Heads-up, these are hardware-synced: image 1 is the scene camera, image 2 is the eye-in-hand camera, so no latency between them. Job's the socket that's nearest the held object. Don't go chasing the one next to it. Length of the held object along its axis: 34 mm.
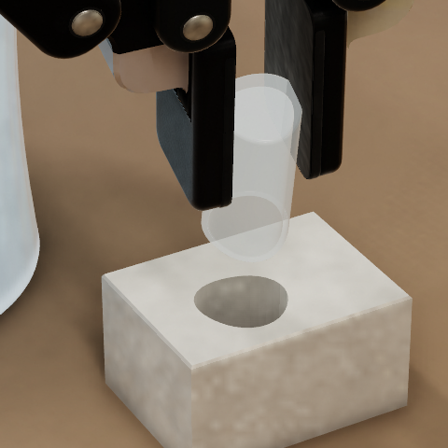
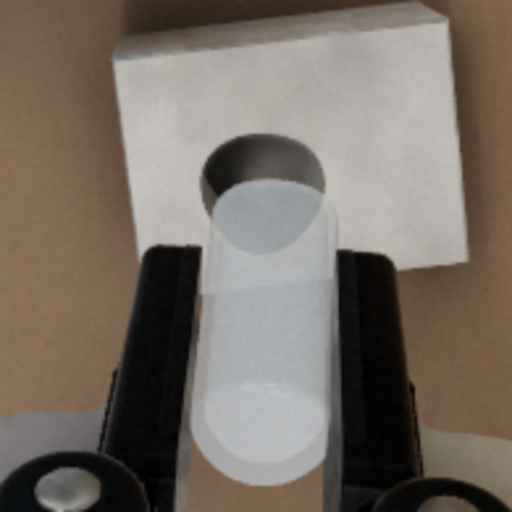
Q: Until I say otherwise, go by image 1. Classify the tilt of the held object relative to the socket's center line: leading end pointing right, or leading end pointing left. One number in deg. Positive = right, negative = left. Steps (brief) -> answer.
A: Leading end at [246, 225]
30 mm back along its center line: [258, 121]
If it were straight, that would be at [247, 75]
The difference has a component of 11.2 px right
At about 5.93 px/mm, that's 11.2 / 5.93 = 1.9 mm
Its rear end leans asin(1.9 / 30) = 4° that way, so its leading end points left
Answer: -4
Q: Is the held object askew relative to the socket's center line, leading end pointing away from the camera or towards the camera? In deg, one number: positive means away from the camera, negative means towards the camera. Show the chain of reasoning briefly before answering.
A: If it were straight, the held object would be seen about 58° from end-on
It's seen about 36° from end-on
Its rear end leans 58 - 36 = 22° towards the camera, so its leading end points away from the camera
Answer: 22
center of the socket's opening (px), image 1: [242, 300]
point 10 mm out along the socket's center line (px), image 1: [242, 254]
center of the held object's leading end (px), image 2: [274, 227]
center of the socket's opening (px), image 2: [262, 191]
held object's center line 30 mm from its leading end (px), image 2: [264, 407]
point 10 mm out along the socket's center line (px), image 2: [266, 211]
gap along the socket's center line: 16.0 mm
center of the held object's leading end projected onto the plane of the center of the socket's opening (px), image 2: [266, 194]
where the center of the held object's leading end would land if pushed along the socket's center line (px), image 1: [246, 301]
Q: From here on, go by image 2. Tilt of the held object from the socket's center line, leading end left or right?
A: right
